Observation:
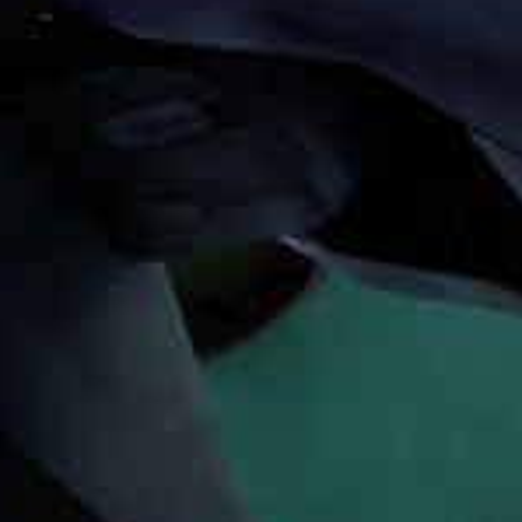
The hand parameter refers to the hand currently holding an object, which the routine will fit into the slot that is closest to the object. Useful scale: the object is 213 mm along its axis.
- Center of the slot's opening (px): (227,309)
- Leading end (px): (243,285)
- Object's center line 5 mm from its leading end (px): (224,267)
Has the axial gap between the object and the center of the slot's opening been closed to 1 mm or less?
Yes
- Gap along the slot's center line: 0.8 mm
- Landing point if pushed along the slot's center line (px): (245,289)
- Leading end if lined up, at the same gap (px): (224,306)
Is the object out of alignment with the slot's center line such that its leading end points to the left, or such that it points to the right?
Right
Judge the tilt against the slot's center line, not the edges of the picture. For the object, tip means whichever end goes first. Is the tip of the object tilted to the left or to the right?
The tip is tilted to the right.
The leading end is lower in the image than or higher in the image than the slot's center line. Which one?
Higher
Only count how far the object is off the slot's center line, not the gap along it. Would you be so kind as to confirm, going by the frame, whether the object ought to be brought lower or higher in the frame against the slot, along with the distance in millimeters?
Lower, 1.8 mm
